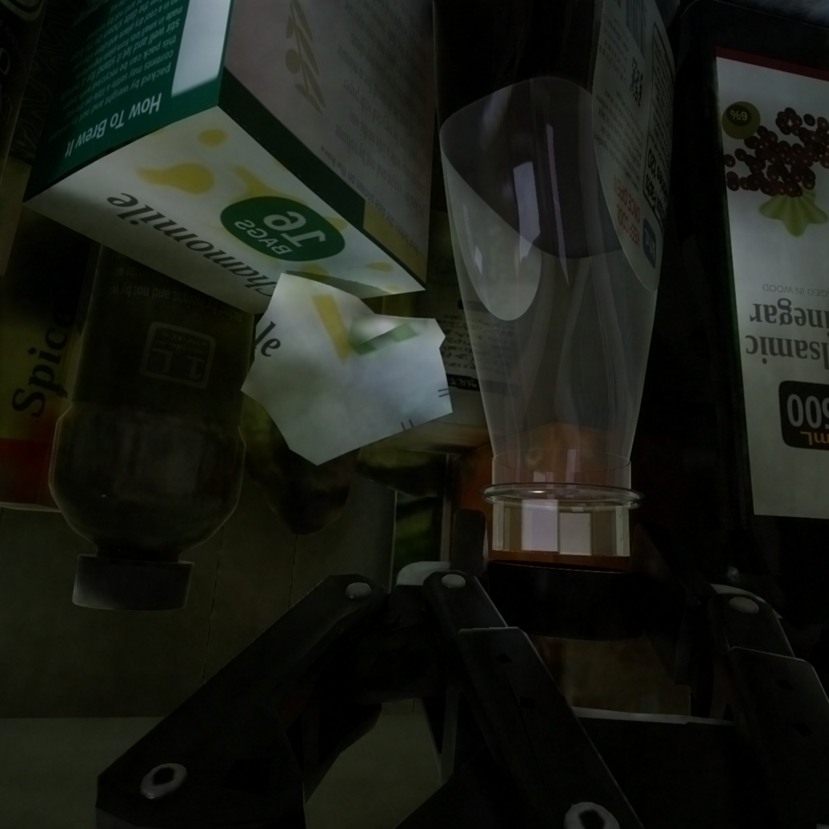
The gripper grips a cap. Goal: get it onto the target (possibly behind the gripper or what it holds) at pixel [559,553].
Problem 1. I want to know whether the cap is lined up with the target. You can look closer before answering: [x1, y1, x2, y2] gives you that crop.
[420, 460, 700, 740]
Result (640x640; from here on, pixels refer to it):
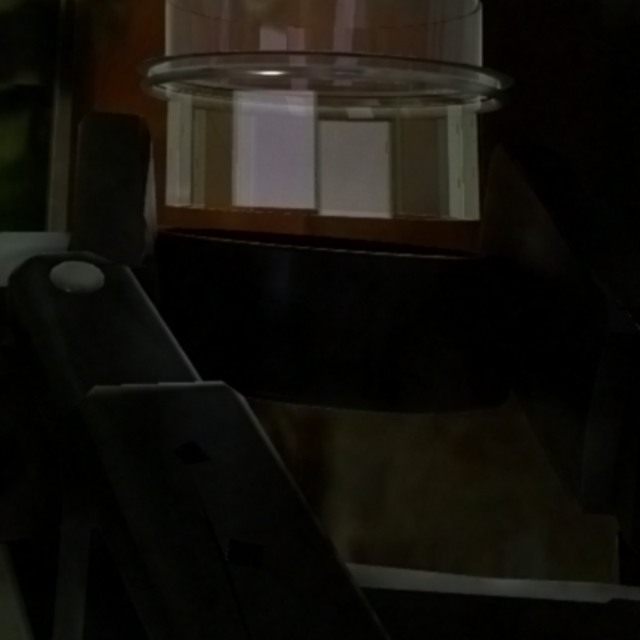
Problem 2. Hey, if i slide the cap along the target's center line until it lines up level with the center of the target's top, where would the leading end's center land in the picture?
[320, 215]
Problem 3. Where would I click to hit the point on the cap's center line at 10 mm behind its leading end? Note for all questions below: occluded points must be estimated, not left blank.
[319, 332]
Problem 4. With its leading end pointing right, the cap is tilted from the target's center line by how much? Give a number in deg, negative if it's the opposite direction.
0
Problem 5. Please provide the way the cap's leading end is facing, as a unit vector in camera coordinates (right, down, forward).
[0.06, -0.98, 0.18]
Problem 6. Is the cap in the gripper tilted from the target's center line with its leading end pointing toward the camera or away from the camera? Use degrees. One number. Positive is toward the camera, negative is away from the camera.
3
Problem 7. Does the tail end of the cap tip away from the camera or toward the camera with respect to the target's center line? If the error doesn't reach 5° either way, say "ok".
ok
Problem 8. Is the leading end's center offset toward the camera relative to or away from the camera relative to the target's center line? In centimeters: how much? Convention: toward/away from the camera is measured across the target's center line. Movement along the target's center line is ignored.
Hard to tell from this view: probably between 0.10 cm toward and 2.70 cm away. I'd look again from closer, or from another side.
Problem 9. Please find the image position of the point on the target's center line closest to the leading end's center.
[317, 238]
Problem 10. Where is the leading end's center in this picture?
[320, 239]
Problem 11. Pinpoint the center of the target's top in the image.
[318, 214]
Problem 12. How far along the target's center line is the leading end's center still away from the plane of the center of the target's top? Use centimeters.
0.26 cm
